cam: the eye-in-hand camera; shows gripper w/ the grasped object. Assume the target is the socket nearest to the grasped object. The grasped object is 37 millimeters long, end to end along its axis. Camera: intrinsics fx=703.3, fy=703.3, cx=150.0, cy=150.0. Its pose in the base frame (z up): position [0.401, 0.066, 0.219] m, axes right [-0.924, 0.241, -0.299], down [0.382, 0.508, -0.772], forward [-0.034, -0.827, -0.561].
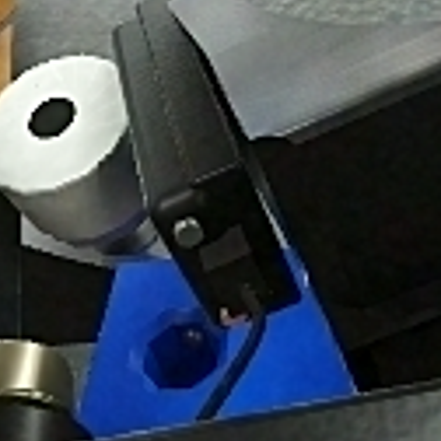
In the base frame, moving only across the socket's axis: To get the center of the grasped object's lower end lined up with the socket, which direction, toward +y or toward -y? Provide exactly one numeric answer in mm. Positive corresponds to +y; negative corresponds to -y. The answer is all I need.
2
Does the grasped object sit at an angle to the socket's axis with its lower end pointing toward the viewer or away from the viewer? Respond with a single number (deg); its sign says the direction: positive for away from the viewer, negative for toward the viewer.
16
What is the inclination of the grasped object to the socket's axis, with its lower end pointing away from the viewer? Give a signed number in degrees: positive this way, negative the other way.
16
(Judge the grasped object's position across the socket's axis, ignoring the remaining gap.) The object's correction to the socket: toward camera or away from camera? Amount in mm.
Toward camera, 2 mm.
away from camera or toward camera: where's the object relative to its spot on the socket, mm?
away from camera, 2 mm
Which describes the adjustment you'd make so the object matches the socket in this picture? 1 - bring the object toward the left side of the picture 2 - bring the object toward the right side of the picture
1
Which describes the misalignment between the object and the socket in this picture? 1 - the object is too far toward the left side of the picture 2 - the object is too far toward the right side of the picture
2
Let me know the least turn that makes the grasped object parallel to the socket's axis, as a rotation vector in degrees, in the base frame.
[16, -6, 0]
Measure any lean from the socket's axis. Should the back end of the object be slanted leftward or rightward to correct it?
It should be slanted rightward.
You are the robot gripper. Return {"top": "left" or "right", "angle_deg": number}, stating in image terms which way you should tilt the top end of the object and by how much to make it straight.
{"top": "right", "angle_deg": 7}
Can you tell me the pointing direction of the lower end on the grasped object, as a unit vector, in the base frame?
[-0.11, -0.28, -0.95]
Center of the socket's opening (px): (177, 348)
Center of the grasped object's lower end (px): (133, 231)
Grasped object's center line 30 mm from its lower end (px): (70, 143)
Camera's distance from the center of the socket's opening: 15.8 cm
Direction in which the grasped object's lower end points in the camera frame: [0.32, 0.56, 0.77]
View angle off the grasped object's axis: 35 degrees
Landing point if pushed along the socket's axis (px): (180, 338)
